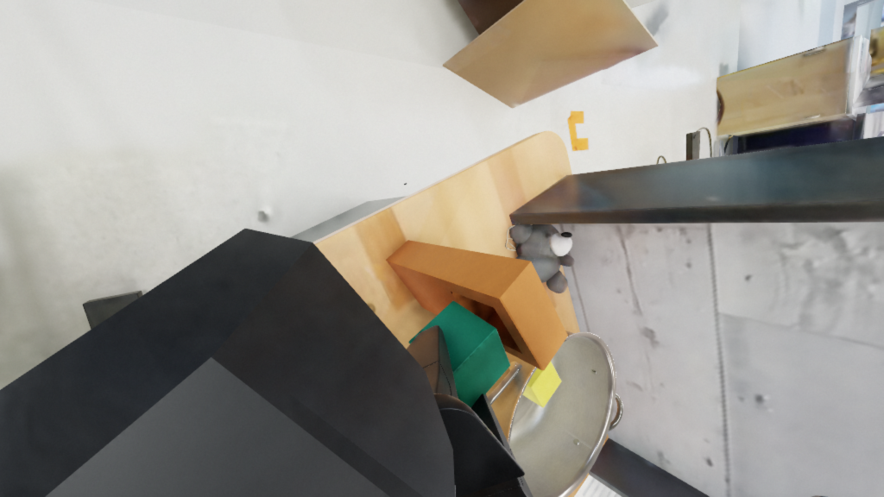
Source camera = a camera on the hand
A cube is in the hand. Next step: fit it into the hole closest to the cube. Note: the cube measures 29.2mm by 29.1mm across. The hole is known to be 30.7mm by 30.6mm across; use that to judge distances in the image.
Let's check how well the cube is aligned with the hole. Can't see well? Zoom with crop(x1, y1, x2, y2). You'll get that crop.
crop(450, 270, 570, 390)
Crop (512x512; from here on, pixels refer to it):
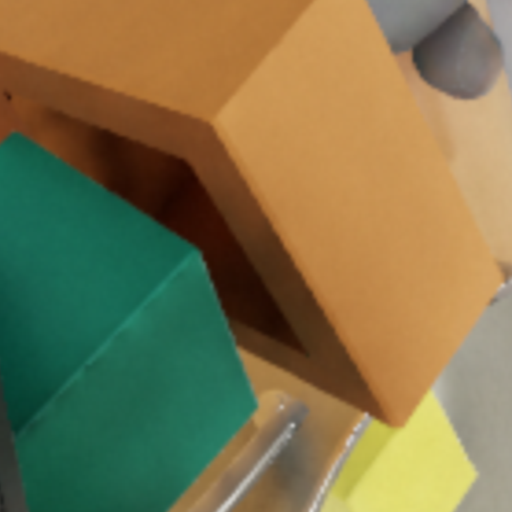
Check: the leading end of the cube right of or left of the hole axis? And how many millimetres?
2.1 mm right
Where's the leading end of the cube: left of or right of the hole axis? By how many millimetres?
2.1 mm right
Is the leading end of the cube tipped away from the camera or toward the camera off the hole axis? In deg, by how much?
1° away
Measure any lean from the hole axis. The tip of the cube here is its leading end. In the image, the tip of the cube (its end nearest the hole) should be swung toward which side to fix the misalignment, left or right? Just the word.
left
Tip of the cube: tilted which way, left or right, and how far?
4° to the right
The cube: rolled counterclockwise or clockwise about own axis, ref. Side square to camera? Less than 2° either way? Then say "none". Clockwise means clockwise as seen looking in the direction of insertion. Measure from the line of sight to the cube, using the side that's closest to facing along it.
counterclockwise
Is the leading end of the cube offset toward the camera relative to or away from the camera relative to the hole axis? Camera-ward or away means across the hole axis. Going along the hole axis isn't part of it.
away
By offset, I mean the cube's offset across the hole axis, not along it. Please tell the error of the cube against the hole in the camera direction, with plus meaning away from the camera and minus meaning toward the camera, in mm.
+6.7 mm
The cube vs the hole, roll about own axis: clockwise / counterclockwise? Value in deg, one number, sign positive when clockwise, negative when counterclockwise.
11
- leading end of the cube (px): (136, 264)
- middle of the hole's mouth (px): (149, 218)
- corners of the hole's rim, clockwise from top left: (1, 89), (188, 160), (310, 358), (120, 262)
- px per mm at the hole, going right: 9.4
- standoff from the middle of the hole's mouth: 3.0 mm
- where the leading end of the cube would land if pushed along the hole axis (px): (152, 244)
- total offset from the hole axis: 7.0 mm
